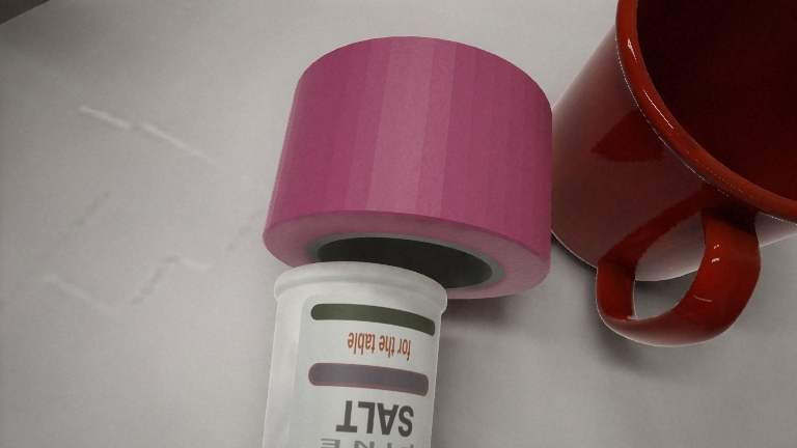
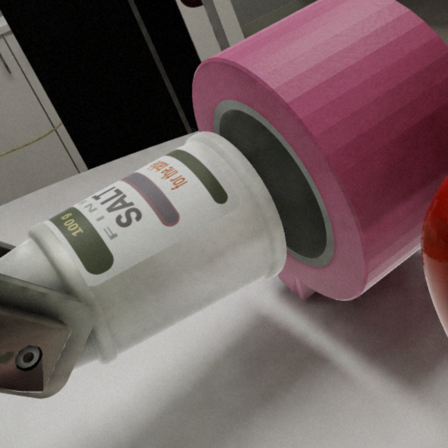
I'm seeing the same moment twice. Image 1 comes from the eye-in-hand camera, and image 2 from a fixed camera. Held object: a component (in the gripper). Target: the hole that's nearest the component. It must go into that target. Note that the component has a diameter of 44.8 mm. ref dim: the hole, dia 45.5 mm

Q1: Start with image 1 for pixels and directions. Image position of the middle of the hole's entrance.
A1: (403, 266)
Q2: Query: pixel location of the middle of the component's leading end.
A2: (362, 289)
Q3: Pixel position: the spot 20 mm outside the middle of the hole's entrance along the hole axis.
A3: (394, 344)
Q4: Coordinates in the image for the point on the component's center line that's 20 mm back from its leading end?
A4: (354, 366)
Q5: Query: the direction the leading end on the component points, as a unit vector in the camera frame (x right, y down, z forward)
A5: [0.07, -0.91, 0.42]
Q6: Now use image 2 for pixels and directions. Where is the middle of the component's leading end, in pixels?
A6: (238, 203)
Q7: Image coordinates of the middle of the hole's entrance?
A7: (269, 185)
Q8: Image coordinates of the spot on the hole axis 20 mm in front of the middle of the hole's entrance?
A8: (207, 225)
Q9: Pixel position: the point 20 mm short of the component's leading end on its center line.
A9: (177, 237)
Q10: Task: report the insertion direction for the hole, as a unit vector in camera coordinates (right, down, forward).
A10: [0.79, -0.51, 0.35]
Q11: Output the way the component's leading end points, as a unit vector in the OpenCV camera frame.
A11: [0.79, -0.45, 0.42]
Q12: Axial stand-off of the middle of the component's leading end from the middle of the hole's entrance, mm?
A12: 6.5 mm
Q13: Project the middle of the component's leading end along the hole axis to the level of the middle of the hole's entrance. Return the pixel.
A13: (256, 191)
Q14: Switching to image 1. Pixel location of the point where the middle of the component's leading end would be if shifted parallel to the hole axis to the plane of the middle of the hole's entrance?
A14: (365, 265)
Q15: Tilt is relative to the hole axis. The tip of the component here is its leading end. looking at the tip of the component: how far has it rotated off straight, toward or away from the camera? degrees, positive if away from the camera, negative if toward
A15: +5°
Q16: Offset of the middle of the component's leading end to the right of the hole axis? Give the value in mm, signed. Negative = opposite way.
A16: -10.1
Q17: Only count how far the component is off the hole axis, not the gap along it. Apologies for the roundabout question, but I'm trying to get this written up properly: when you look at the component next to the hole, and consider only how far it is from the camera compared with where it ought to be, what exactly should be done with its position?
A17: Move it closer to the camera
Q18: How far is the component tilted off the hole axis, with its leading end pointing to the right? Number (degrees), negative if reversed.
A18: -3
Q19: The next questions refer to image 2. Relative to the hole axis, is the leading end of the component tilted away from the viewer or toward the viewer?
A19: Away
